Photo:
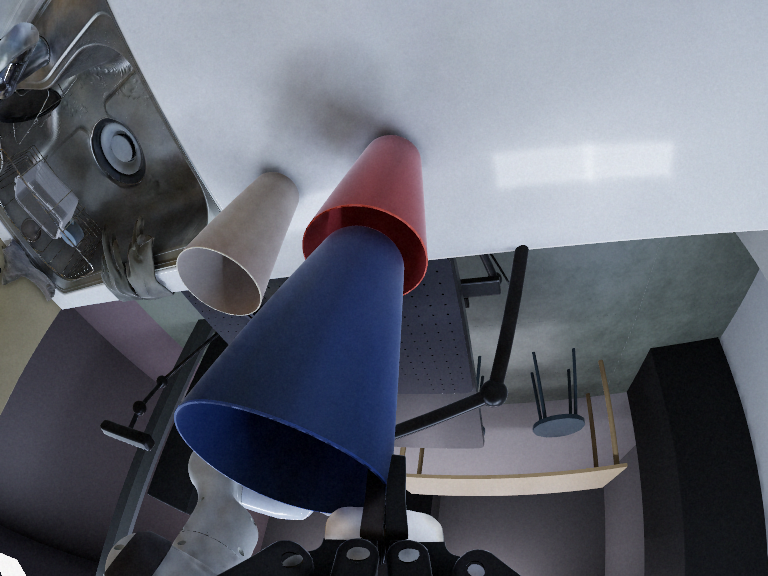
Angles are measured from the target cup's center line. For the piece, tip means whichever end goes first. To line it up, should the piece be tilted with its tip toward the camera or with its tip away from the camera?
Tilt it 11° with its tip toward the camera.

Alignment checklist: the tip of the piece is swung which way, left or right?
right

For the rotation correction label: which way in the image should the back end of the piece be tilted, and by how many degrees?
Right, 4°
